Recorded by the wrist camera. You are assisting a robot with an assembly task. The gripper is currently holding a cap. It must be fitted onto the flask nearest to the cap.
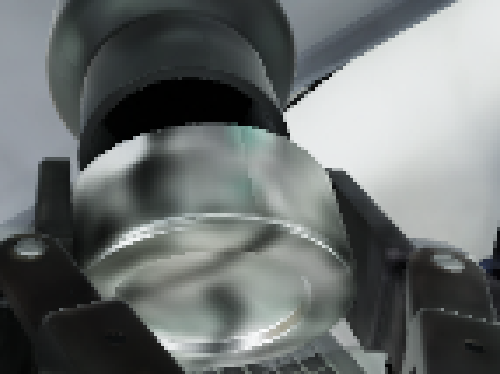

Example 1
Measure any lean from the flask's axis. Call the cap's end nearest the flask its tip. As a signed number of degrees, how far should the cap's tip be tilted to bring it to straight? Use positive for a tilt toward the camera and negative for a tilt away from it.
-16.2°
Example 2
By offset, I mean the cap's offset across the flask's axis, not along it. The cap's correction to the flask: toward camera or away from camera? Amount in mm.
Toward camera, 4.6 mm.
